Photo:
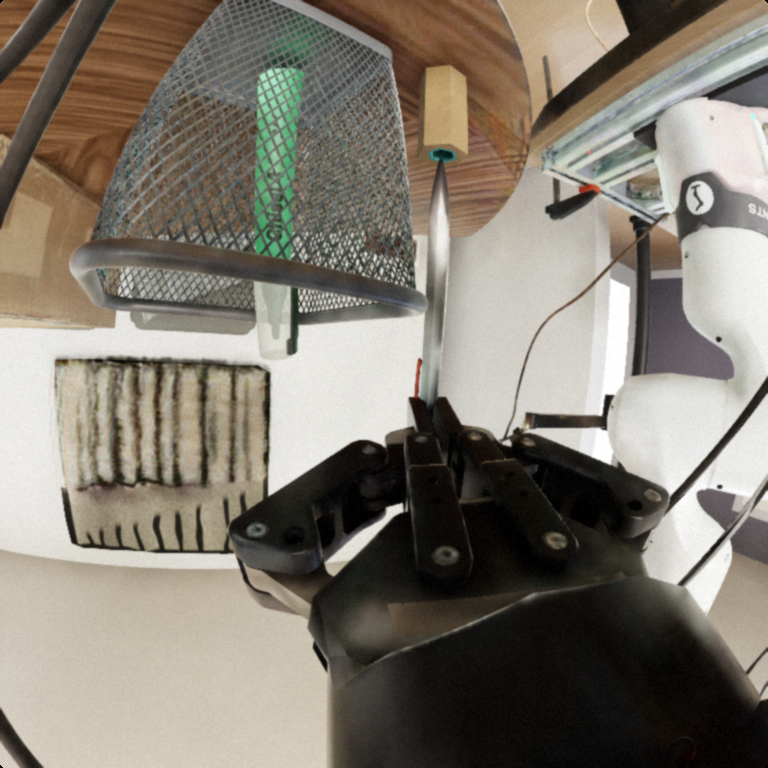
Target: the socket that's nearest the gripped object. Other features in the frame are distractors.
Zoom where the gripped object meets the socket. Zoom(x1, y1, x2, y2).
zoom(400, 130, 510, 240)
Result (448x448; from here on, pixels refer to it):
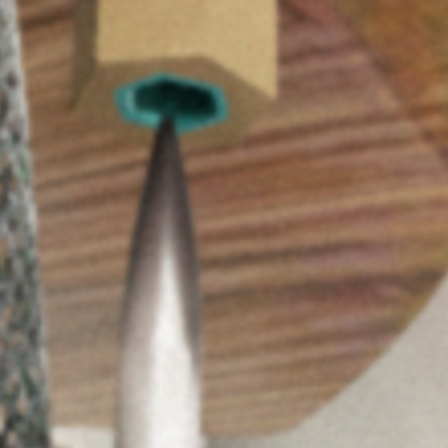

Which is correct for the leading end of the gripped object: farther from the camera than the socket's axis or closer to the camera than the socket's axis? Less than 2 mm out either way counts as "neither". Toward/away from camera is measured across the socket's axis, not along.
neither

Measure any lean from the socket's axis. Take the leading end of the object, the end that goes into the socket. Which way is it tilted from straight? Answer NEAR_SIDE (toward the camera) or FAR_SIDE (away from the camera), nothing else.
NEAR_SIDE

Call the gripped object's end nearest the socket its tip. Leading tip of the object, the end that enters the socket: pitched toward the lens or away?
Toward the lens

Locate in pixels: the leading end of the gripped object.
(167, 119)

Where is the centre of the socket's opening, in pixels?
(171, 104)

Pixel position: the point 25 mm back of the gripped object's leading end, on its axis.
(159, 366)

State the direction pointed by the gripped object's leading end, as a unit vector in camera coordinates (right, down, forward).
[0.02, -0.92, -0.40]

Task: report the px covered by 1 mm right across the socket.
10.4

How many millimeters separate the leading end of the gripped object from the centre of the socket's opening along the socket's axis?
1.7 mm

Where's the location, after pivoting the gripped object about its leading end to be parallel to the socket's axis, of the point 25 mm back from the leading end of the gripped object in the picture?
(160, 348)

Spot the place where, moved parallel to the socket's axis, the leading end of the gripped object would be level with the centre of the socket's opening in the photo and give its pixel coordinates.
(167, 104)
